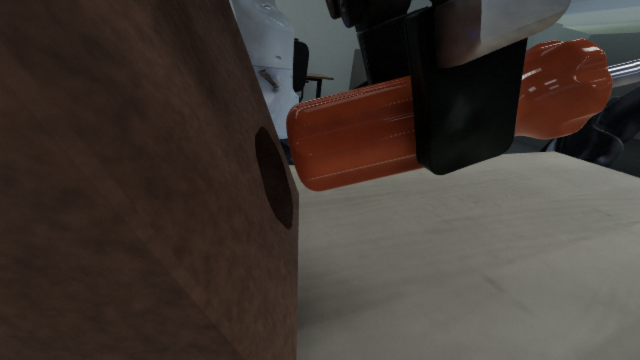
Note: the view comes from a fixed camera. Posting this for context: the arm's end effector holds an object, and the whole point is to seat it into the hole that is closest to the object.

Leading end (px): x=294, y=152
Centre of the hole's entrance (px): x=277, y=177
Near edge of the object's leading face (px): x=288, y=151

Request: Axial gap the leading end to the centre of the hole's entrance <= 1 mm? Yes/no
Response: No
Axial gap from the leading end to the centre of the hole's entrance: 8 mm
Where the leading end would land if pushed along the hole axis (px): x=271, y=158

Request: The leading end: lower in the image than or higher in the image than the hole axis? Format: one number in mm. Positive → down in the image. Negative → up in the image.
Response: -7

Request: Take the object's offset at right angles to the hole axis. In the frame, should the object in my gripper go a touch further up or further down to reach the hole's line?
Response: down

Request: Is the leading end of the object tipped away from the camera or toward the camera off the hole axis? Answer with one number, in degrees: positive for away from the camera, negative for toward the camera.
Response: -1.2
